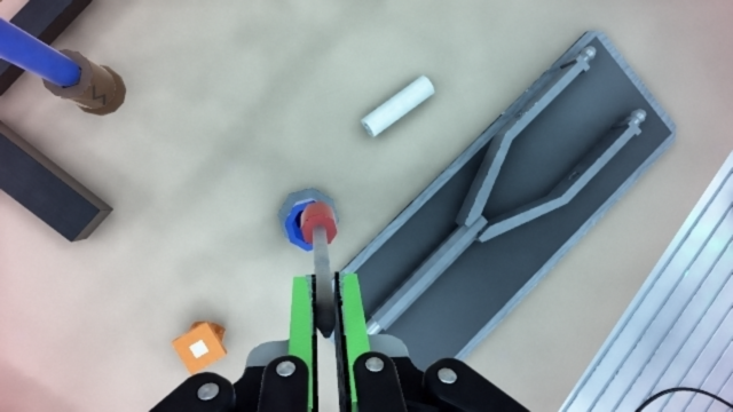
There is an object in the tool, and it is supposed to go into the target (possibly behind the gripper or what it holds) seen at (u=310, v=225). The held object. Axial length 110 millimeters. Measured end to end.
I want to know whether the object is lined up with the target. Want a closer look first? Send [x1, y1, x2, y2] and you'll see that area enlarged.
[270, 170, 400, 300]
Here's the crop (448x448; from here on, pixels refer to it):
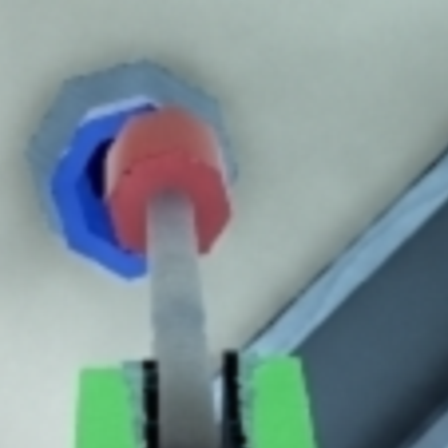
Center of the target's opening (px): (139, 192)
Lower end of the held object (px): (165, 160)
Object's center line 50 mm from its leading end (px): (175, 292)
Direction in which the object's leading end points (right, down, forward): [-0.13, -0.33, 0.93]
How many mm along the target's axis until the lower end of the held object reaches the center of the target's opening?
Unclear from nearly end-on: roughly 13 to 40 mm. A look from the side would settle it.
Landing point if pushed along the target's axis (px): (161, 152)
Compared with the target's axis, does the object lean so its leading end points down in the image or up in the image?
Up
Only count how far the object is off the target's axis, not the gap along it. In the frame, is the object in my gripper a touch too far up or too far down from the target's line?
up
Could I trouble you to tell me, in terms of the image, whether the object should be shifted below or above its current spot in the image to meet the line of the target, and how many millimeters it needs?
Below, 7.2 mm
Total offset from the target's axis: 8.2 mm
